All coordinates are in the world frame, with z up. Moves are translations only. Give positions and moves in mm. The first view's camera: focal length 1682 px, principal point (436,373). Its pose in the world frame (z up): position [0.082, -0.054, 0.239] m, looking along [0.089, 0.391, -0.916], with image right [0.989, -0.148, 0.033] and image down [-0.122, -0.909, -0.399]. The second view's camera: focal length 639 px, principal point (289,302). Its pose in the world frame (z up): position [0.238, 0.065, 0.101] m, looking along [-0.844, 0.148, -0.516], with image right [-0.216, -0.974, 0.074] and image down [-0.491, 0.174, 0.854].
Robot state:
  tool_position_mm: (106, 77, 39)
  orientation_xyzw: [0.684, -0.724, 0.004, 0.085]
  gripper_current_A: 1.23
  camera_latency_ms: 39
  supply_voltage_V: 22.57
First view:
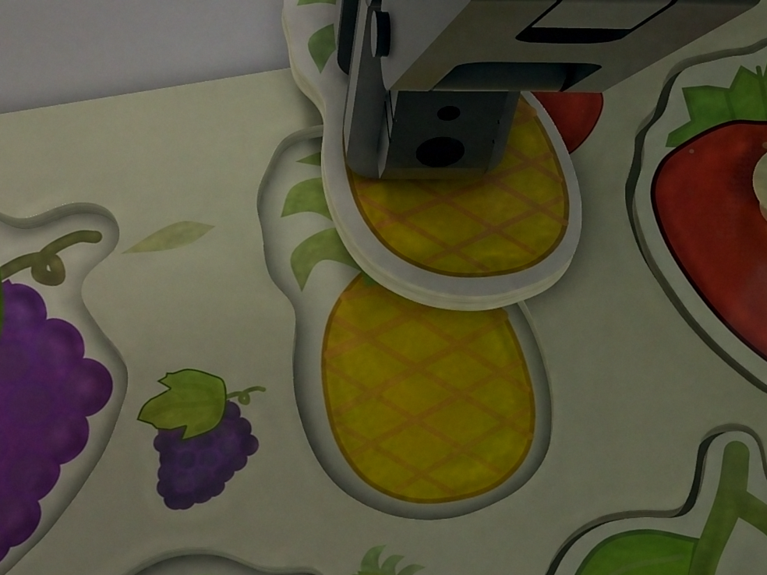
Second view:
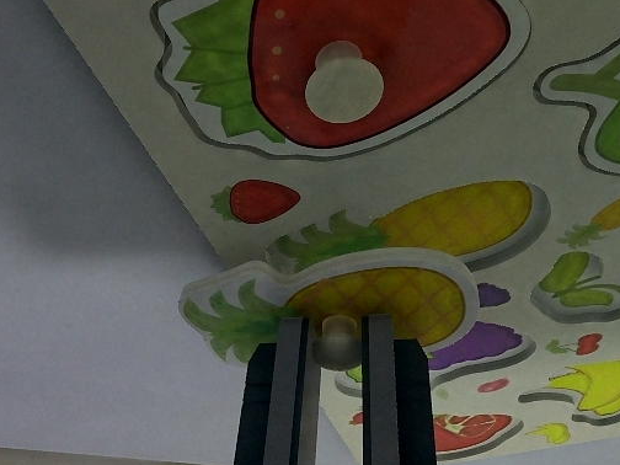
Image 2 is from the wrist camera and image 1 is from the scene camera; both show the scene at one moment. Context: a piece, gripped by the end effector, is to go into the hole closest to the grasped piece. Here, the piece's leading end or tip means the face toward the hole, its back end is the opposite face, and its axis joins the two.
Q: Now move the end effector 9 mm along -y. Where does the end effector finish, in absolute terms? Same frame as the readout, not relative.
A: (106, 68, 39)

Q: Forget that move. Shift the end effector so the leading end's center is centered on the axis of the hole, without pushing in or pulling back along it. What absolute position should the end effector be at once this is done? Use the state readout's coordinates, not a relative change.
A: (99, 56, 39)

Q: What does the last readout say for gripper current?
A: 1.23 A
